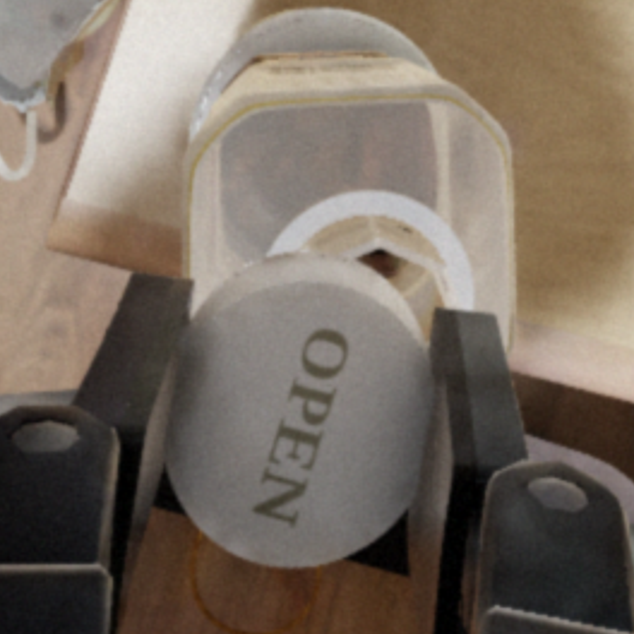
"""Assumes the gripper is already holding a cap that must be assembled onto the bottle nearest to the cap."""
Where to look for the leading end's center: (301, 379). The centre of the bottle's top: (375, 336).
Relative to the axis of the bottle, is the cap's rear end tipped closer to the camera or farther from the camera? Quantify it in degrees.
4° closer
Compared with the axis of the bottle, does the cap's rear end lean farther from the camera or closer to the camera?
Closer
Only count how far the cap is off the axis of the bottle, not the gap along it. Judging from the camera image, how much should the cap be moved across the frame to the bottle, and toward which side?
10 mm toward the right
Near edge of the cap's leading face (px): (280, 251)
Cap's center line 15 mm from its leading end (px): (301, 411)
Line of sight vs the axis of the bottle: 15°
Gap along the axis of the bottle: 11 mm
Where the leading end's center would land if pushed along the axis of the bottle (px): (300, 352)
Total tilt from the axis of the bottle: 4°
